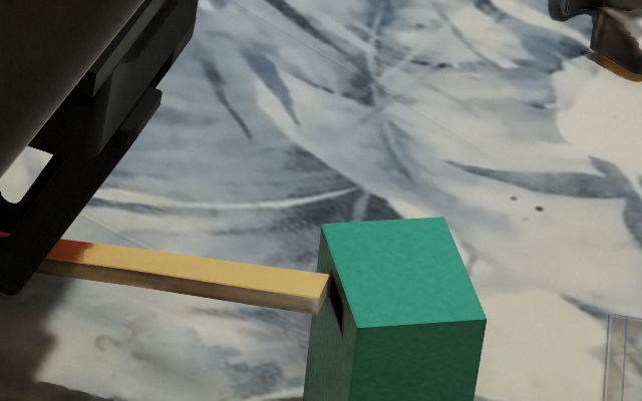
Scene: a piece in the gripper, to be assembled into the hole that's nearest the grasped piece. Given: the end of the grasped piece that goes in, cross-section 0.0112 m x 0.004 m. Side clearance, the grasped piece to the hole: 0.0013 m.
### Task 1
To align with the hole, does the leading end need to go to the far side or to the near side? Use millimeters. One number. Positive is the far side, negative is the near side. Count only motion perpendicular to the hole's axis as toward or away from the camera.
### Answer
0.4

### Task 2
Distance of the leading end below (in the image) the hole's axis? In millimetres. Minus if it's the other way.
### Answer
-2.3

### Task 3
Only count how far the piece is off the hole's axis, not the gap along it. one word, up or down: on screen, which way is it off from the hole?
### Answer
up

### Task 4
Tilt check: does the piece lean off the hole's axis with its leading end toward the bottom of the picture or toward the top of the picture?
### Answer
Down

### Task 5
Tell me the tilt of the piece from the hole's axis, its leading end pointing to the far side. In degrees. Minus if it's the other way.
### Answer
-27
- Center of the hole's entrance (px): (336, 303)
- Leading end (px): (323, 294)
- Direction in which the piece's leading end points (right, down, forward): [0.96, 0.12, -0.26]
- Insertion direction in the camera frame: [0.97, -0.06, 0.22]
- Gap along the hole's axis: 3.1 mm
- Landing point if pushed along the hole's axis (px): (336, 293)
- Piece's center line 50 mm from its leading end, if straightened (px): (111, 308)
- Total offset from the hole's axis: 2.3 mm
